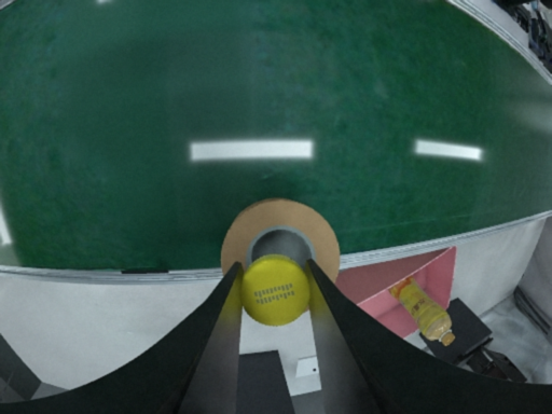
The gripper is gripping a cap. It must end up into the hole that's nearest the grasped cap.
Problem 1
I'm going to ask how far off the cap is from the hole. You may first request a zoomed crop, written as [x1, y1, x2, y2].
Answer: [200, 160, 380, 340]
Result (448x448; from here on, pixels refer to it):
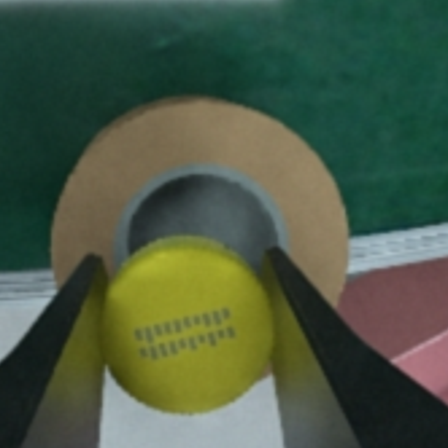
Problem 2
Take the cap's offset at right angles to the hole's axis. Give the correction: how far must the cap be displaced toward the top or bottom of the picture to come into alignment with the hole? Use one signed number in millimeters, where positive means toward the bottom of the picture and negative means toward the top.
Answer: -11 mm
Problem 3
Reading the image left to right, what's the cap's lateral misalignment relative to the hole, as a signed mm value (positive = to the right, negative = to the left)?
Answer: -4 mm
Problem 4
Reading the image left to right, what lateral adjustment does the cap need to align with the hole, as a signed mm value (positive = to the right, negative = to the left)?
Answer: +4 mm
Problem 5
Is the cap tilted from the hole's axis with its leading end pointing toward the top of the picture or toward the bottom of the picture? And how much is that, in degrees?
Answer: 0°
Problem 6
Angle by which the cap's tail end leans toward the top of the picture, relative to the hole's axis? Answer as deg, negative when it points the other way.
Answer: 0
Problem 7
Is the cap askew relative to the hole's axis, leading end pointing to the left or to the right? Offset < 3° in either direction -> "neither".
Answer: neither
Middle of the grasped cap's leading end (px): (185, 312)
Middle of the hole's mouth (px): (201, 251)
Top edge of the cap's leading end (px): (185, 234)
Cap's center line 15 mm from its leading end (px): (186, 328)
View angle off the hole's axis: 7°
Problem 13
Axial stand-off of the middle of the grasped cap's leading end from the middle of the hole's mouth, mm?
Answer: Can't tell exactly when looking along the axis: about 9 to 23 mm. A side view would help.
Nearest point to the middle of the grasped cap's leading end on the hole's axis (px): (204, 257)
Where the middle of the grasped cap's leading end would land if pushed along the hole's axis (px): (184, 301)
